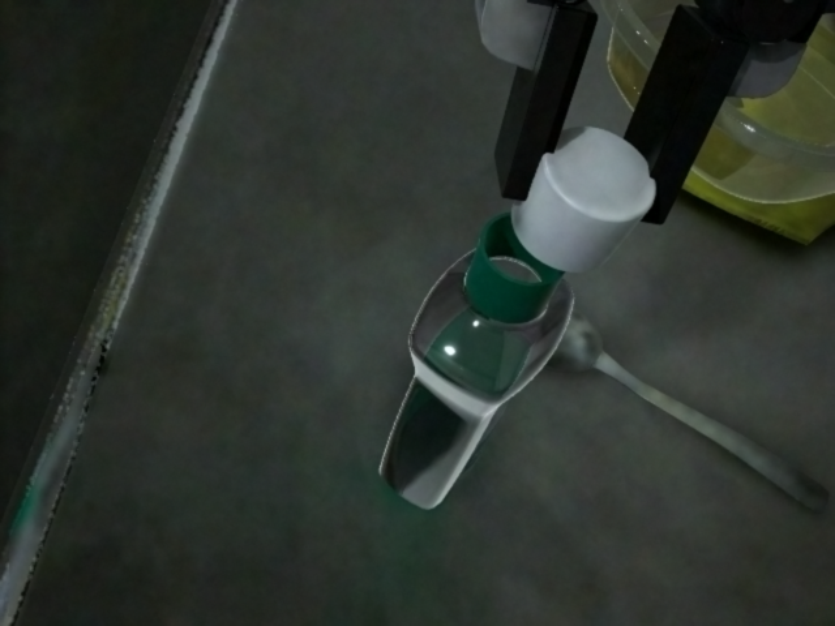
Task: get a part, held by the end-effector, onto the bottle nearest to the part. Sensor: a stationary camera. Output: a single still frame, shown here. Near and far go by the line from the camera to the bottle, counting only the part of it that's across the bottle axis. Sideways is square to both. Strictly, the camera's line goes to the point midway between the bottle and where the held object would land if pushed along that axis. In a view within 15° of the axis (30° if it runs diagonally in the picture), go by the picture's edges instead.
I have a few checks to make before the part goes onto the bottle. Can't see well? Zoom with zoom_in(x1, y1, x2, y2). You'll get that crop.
zoom_in(420, 40, 690, 310)
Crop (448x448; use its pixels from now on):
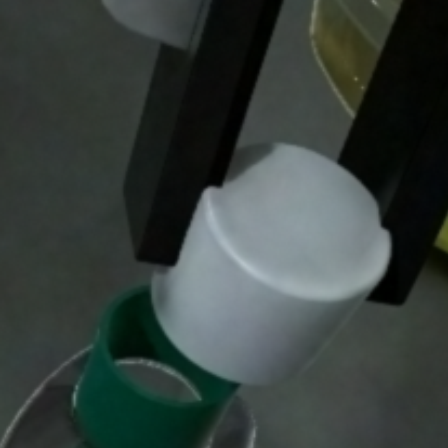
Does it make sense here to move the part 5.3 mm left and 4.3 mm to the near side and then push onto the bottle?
Not yet. Tilt the part's rear end 5° left, pivoting on its leading end. Then make that move, and slide it straight on.
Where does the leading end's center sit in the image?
[237, 308]
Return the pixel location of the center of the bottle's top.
[174, 343]
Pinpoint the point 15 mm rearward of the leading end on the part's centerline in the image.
[289, 232]
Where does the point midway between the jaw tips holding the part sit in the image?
[255, 249]
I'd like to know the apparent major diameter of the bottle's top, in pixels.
155 px
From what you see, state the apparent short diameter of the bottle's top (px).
118 px
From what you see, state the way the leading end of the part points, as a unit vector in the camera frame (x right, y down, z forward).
[-0.22, 0.48, 0.85]
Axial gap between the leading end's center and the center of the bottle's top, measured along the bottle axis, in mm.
6.3 mm
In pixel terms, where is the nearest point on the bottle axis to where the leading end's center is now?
[188, 313]
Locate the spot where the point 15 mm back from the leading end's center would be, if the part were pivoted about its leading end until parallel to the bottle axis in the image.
[278, 227]
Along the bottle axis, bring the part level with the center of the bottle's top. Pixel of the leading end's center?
[222, 338]
